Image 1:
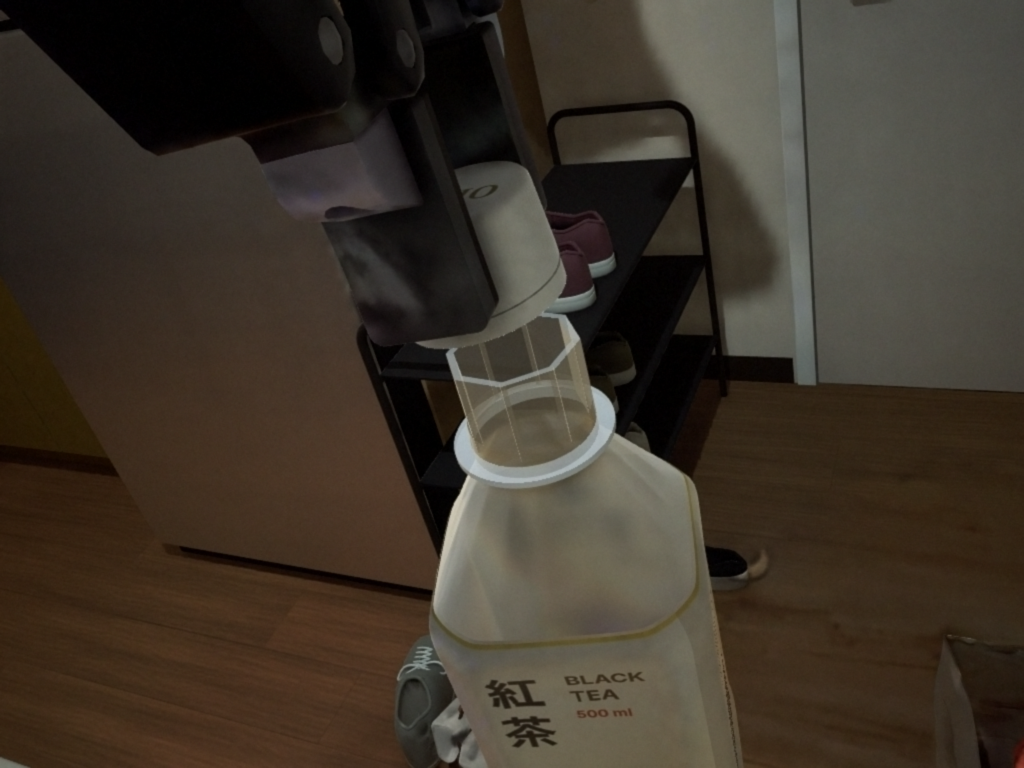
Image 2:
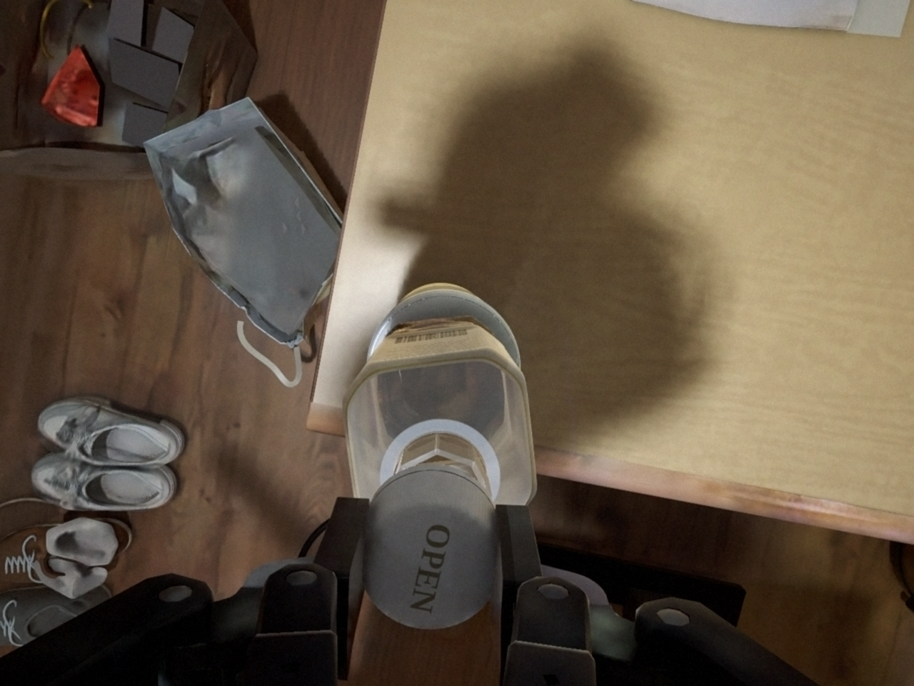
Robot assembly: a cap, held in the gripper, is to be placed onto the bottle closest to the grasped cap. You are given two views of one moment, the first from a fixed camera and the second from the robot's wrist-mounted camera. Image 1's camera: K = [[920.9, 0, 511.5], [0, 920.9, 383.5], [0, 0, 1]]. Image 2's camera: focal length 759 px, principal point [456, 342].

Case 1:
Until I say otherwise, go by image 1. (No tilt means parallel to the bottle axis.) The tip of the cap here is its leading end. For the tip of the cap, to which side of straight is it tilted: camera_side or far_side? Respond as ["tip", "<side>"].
["tip", "camera_side"]
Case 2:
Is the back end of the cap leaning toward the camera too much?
No
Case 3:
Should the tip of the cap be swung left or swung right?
It should be swung left.
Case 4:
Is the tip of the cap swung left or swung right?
It's swung right.
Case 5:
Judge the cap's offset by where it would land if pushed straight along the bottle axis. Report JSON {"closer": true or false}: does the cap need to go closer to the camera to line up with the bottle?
{"closer": true}
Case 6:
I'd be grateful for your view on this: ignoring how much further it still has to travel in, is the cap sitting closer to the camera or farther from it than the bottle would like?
farther
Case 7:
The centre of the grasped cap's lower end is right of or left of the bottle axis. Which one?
left
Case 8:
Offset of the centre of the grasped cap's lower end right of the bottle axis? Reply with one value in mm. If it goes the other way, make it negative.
-2.3
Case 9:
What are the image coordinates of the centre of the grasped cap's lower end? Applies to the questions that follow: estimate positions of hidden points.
[486, 301]
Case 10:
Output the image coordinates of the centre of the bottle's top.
[511, 346]
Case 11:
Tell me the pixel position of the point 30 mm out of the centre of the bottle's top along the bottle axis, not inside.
[471, 198]
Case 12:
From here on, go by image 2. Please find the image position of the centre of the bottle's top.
[439, 500]
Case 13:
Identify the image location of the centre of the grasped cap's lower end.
[431, 525]
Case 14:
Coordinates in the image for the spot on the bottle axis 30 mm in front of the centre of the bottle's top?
[438, 545]
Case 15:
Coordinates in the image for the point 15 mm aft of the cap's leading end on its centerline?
[430, 555]
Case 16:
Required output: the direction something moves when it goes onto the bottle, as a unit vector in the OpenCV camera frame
[-0.02, -0.11, 0.99]
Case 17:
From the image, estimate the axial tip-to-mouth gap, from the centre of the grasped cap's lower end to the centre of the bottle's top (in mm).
9.0
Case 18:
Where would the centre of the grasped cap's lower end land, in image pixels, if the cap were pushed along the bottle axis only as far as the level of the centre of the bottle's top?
[432, 512]
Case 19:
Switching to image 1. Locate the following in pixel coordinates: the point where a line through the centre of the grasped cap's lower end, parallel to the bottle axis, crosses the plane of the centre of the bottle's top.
[497, 342]
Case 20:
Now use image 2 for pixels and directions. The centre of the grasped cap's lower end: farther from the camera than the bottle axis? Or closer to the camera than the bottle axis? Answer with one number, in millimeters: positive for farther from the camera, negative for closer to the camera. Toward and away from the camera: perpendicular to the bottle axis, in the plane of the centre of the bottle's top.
3.2
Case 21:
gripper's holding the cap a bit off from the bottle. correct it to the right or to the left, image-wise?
to the right
